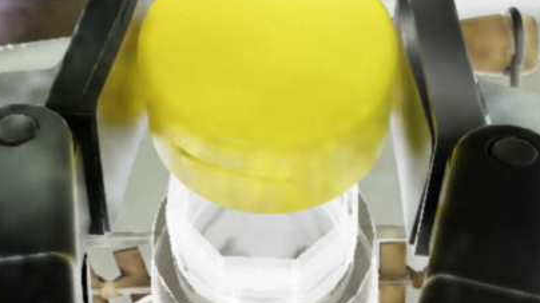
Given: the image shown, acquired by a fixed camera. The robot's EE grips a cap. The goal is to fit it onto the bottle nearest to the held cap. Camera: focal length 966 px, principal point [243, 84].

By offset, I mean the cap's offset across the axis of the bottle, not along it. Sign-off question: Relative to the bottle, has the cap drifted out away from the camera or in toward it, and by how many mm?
Out away from the camera, 8 mm
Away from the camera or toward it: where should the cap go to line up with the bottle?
Toward it
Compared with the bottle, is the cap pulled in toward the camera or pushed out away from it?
Pushed out
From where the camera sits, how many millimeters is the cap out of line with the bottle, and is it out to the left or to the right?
1 mm, to the right
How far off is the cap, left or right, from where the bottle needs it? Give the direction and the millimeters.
1 mm right
